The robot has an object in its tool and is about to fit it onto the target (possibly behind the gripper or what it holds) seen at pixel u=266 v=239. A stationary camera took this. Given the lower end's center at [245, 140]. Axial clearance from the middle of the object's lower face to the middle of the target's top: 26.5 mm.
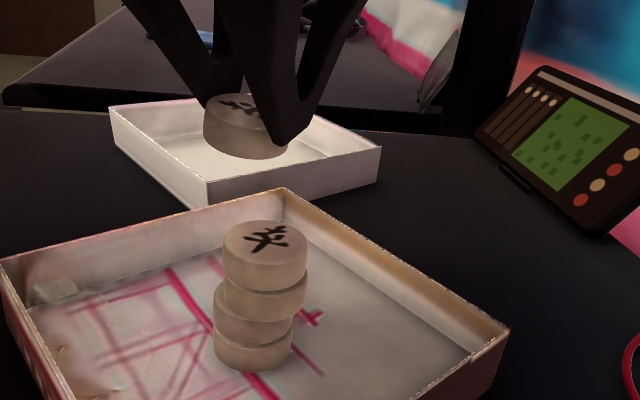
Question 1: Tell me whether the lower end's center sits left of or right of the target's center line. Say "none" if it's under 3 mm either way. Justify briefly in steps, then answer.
Lower end at [245, 140], target at [266, 239]
Gap along the axis ≈ 26.5 mm
Pushed straight on, it lands at [241, 215]
Its miss has a component of 26.3 px left
Scale that way ≈ 3.13 px/mm
Offset = 26.3 / 3.13 = 8.4 mm
So: left

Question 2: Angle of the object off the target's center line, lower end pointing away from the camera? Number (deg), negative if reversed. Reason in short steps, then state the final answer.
Lower end at [245, 140]
10 mm back along its center line: [250, 110]
If it were straight, that would be at [247, 109]
The difference has a component of 0.8 px closer to the camera
At about 0.99 px/mm, that's 0.8 / 0.99 = 0.8 mm
Its top leans asin(0.8 / 10) = 5° that way, so its lower end points farther from the camera
So: 5

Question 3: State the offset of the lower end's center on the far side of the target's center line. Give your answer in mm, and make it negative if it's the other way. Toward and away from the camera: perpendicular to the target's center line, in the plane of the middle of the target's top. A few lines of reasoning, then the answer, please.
Lower end at [245, 140], target at [266, 239]
Gap along the axis ≈ 26.5 mm
Pushed straight on, it lands at [241, 215]
Its miss has a component of 22.1 px farther from the camera
Scale that way ≈ 1.54 px/mm
Offset = 22.1 / 1.54 = 14.4 mm
So: 14.4

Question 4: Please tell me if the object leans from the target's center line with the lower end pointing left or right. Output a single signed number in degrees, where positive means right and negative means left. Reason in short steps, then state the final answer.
Lower end at [245, 140]
10 mm back along its center line: [250, 110]
If it were straight, that would be at [247, 109]
The difference has a component of 3.2 px right
At about 3.35 px/mm, that's 3.2 / 3.35 = 1.0 mm
Its top leans asin(1.0 / 10) = 6° that way, so its lower end points left
So: -6
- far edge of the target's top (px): [266, 218]
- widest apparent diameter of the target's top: 85 px
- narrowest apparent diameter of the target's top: 43 px
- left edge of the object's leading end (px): [202, 133]
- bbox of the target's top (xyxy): [223, 218, 308, 262]
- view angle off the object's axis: 65°
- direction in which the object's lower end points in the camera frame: [-0.21, 0.84, 0.49]
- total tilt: 7°
